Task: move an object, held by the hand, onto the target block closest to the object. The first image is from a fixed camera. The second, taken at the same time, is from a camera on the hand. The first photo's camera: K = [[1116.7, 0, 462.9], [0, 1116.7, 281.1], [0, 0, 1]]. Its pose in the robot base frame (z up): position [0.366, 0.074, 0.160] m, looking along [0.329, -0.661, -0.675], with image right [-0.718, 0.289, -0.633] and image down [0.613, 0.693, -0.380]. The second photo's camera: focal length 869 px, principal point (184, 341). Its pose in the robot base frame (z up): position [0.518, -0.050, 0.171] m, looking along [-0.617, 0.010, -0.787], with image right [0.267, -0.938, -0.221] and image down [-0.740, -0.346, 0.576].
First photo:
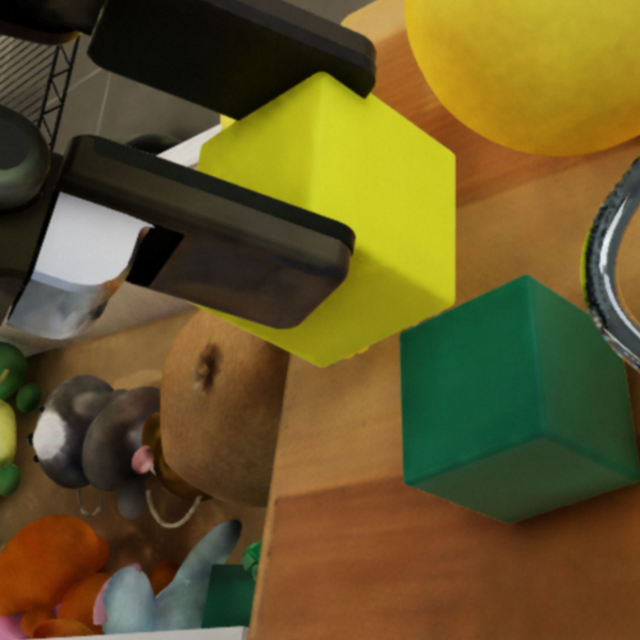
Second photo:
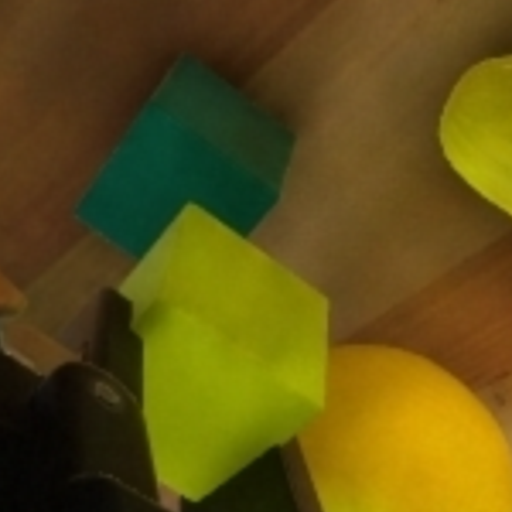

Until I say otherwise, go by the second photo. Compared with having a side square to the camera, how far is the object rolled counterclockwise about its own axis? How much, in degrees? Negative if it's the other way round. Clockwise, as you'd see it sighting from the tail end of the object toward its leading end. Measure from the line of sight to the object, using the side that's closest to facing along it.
-25
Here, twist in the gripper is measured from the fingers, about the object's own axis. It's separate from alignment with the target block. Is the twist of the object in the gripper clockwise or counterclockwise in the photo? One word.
counterclockwise
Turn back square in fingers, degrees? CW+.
+5°
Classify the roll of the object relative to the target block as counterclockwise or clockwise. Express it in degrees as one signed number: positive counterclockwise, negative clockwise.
-1
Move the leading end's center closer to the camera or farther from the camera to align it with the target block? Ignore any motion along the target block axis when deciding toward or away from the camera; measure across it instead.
closer
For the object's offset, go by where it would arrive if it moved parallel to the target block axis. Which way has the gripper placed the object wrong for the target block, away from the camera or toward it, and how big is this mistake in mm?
Away from the camera, 4.0 mm.
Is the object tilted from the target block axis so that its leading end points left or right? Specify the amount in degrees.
left, 4 degrees
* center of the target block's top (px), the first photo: (463, 377)
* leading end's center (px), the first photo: (390, 262)
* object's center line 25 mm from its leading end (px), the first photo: (270, 190)
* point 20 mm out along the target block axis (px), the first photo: (381, 335)
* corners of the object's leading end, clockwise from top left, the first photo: (333, 225), (458, 152), (458, 306), (322, 371)
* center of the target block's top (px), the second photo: (171, 208)
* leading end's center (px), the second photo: (211, 305)
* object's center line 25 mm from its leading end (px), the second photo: (189, 397)
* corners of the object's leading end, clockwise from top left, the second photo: (191, 197), (331, 298), (228, 397), (97, 312)
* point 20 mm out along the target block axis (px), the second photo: (144, 262)
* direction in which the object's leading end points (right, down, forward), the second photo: [0.15, -0.58, 0.80]
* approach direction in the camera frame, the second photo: [0.22, -0.58, 0.79]
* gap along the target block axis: 18.2 mm
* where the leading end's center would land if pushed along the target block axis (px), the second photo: (229, 253)
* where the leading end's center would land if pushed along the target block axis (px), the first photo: (462, 303)
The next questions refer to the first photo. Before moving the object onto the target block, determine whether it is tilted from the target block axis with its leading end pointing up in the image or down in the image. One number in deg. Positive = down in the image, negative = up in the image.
+1
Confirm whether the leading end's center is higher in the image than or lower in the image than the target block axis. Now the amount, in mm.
higher, 10.8 mm
